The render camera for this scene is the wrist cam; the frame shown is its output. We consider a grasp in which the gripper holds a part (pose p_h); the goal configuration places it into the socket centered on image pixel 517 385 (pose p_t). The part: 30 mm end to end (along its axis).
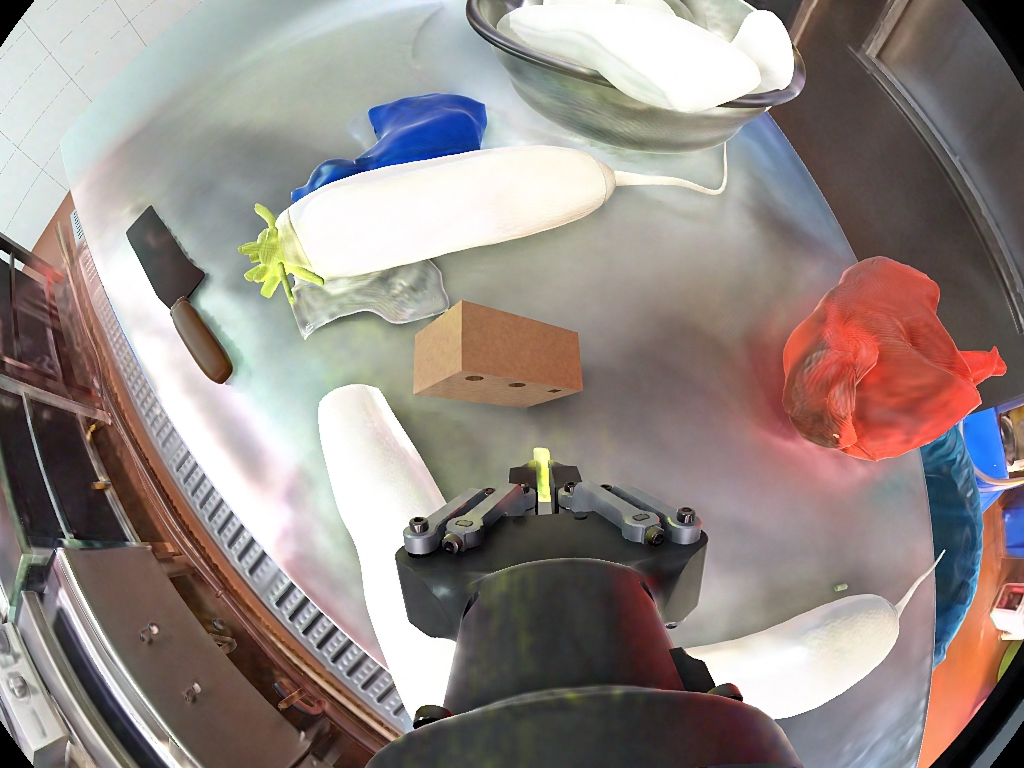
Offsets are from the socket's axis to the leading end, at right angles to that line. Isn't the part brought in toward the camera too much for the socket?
No
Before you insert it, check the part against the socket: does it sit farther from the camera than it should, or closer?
Farther
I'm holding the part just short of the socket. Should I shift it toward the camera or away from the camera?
I should shift it toward the camera.
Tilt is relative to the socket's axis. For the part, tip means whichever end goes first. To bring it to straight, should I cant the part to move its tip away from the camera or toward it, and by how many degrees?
Tip toward the camera, 8°
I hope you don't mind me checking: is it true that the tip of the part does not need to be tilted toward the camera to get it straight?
No
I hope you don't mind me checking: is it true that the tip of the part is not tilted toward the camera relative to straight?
Yes
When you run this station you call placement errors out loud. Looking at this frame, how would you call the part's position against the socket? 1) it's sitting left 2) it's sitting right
2
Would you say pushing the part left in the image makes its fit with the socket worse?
No
